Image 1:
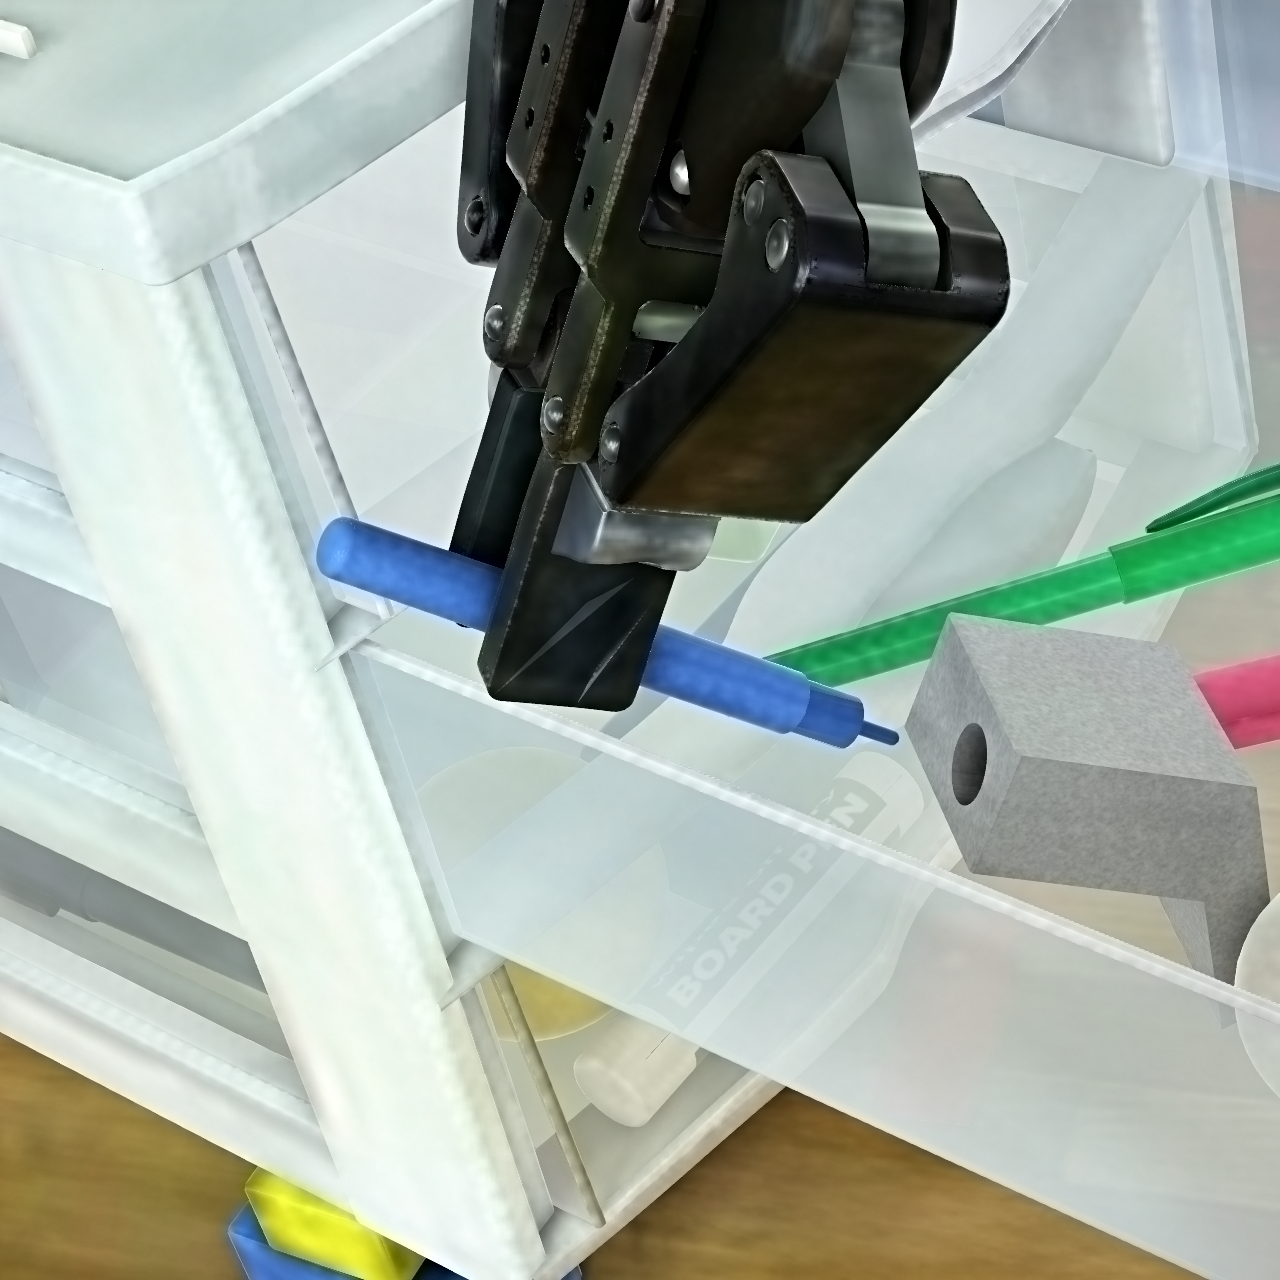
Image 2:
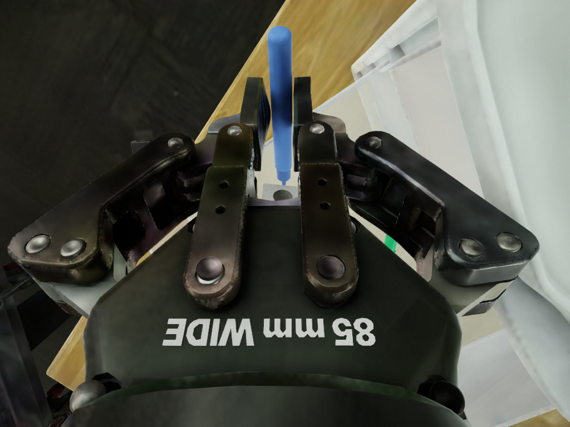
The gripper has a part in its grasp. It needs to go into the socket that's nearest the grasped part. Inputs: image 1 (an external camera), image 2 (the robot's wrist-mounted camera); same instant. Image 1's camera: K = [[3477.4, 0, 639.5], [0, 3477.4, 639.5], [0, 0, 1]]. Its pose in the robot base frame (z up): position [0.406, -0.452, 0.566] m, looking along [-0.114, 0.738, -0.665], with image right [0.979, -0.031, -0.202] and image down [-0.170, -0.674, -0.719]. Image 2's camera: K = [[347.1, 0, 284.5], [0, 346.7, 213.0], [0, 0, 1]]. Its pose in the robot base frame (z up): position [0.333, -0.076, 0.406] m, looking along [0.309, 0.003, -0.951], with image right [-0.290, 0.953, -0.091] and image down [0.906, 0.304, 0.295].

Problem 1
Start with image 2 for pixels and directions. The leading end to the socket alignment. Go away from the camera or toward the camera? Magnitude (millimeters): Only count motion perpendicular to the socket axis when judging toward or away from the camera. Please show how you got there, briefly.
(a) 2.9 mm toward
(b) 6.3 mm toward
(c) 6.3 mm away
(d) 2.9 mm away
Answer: Image 2: leading end at x=283, y=184, socket at x=282, y=196
Image 1: leading end at x=897, y=739, socket at x=969, y=764
Let g be the gap along the axis, d the offset away from image 2's camera, and s the offset to the right in image 2
s ≈ -0.3 mm
In image 2 it looks 7.1 mm out along the axis: 0.71 g + 0.7 d = 7.1
In image 1 it looks -2.2 mm across the axis (down is positive): 0.82 d - 0.58 s = -2.2
Solving: g = 12.9 mm, d = -2.9 mm
Final answer: d
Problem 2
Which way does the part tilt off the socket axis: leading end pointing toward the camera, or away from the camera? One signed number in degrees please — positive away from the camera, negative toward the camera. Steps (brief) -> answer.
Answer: If it were straight, the part would be seen about 47° from end-on
It's seen about 33° from end-on
Its tail end leans 47 - 33 = 14° toward the camera, so its leading end points away from the camera
Final answer: 14
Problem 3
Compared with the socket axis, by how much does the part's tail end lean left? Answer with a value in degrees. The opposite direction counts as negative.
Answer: 5
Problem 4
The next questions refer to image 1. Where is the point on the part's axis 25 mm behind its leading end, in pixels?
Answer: x=763, y=693
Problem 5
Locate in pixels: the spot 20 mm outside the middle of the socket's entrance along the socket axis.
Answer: x=846, y=747
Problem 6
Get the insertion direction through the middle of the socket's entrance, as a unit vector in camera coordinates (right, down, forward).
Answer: [0.94, 0.13, 0.32]
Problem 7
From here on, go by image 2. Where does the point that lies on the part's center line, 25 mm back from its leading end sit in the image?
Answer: x=283, y=159
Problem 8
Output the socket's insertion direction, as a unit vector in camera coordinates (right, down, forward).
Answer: [-0.10, 0.67, 0.74]
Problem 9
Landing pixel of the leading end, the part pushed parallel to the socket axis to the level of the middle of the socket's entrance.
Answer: x=282, y=199
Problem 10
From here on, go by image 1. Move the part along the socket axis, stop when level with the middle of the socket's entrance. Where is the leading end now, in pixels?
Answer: x=976, y=750
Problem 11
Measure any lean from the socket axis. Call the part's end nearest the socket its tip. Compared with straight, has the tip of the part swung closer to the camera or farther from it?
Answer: farther
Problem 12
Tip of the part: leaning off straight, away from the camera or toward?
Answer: Away
